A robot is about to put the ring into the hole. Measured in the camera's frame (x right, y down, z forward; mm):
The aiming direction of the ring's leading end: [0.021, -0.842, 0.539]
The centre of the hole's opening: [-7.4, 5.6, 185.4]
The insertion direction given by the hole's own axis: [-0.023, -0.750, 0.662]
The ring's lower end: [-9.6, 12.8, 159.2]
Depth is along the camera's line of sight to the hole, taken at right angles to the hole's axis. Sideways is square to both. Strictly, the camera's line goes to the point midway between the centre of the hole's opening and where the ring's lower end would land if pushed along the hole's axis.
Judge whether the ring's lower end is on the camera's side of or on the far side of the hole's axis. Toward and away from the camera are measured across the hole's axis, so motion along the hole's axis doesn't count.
Camera's side

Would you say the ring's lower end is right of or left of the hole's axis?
Left

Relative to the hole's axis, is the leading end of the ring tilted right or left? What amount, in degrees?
Right, 2 deg

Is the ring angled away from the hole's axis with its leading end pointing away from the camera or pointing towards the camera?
Towards
